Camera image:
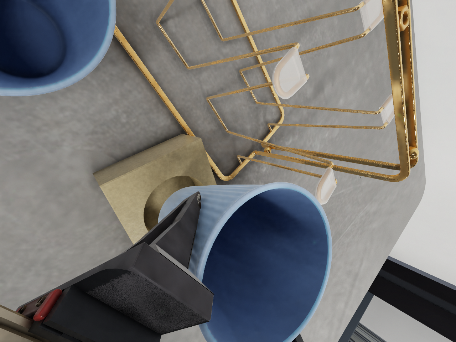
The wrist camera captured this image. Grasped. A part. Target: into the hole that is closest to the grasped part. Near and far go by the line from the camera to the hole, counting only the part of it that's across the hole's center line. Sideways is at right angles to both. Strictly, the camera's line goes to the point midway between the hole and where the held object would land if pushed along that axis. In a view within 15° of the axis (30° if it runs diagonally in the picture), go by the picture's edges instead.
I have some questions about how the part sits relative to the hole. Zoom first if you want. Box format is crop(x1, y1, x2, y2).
crop(130, 92, 380, 342)
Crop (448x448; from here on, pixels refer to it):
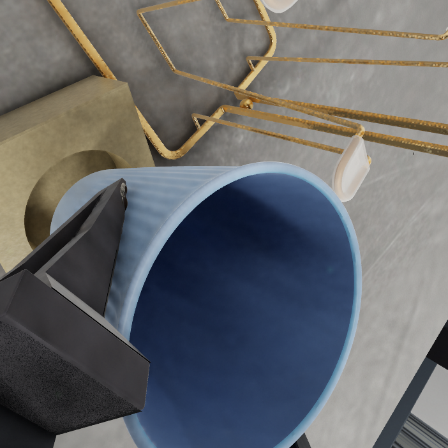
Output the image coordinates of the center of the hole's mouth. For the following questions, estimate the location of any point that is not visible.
[88, 210]
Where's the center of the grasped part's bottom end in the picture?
[108, 227]
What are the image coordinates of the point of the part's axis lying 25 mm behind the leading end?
[130, 241]
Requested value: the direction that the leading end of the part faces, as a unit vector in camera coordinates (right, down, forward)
[-0.52, -0.06, 0.85]
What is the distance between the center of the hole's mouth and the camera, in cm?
22.8 cm
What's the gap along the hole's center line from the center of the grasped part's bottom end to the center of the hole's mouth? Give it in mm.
21.2 mm
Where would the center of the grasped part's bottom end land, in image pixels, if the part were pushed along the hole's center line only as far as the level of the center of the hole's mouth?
[90, 212]
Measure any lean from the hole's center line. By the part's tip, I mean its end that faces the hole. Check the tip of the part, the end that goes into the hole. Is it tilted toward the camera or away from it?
Away from it
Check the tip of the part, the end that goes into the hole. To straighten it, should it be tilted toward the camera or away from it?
Toward the camera
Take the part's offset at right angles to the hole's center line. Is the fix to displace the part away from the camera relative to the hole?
No
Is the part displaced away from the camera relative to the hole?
Yes
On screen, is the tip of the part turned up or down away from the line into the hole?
down
